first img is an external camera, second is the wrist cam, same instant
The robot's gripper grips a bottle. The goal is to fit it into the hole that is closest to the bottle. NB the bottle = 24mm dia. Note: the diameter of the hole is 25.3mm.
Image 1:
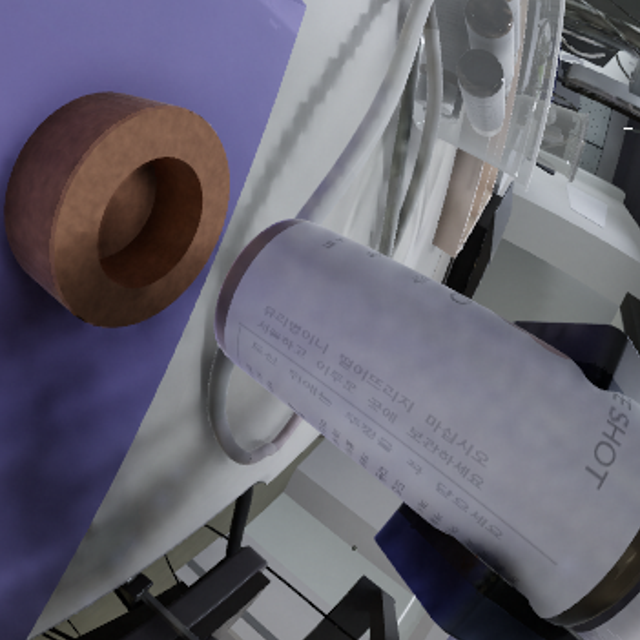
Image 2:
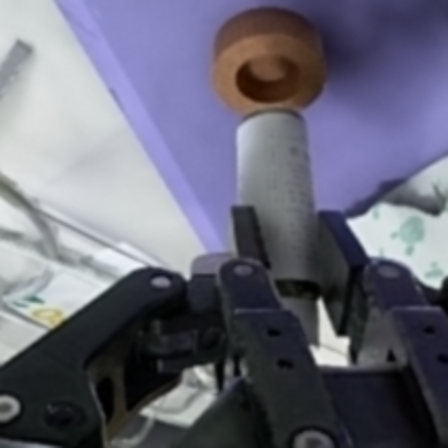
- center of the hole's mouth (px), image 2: (269, 80)
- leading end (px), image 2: (272, 124)
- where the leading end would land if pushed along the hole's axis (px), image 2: (269, 76)
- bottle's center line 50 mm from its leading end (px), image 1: (559, 485)
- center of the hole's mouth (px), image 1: (154, 225)
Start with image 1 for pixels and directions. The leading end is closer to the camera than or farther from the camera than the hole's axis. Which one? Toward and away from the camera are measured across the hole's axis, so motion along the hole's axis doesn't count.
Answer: farther
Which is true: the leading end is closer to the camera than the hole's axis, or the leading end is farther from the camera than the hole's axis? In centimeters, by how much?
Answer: farther, 0.20 cm
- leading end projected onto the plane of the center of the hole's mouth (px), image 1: (160, 229)
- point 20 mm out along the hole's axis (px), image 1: (241, 272)
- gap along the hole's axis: 2.41 cm
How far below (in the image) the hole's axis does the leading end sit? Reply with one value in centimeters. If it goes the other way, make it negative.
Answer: 0.02
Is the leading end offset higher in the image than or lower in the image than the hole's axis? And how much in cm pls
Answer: lower, 0.02 cm
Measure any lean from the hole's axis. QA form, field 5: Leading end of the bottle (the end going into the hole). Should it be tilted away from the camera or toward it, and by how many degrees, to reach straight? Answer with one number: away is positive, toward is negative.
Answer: -8.9°
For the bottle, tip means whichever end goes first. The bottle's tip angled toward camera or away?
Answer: away
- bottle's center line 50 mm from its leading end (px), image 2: (280, 266)
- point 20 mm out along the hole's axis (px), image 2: (271, 119)
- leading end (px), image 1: (266, 288)
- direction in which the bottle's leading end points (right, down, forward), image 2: [0.03, -0.88, 0.48]
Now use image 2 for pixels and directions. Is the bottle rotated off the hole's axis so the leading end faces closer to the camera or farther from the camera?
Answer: closer
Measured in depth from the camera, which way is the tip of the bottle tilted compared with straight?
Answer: Toward the camera
